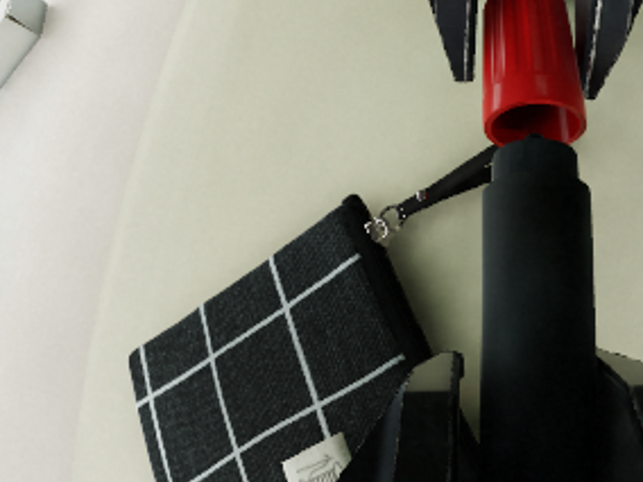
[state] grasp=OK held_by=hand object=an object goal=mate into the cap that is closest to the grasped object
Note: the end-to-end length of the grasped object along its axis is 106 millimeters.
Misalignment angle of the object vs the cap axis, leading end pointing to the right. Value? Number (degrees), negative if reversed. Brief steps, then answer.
Leading end at (534, 134)
50 mm back along its center line: (538, 416)
If it were straight, that would be at (548, 416)
The difference has a component of 9.7 px to the left
At about 6.37 px/mm, that's 9.7 / 6.37 = 1.5 mm
Its rear end leans asin(1.5 / 50) = 2° that way, so its leading end points to the right
Answer: 2
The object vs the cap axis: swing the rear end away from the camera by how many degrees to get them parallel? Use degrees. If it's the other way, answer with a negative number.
0
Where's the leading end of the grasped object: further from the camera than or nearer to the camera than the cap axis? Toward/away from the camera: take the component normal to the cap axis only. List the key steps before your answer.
Leading end at (534, 134), cap at (535, 127)
Gap along the axis ≈ 2.4 mm
Pushed straight in, it lands at (533, 123)
Its miss has a component of 4.6 px nearer to the camera
Scale that way ≈ 2.78 px/mm
Offset = 4.6 / 2.78 = 1.7 mm
Answer: nearer
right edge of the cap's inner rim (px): (580, 125)
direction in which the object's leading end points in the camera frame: [0.03, -0.95, 0.32]
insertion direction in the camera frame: [0.00, -0.94, 0.33]
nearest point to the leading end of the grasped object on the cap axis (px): (536, 138)
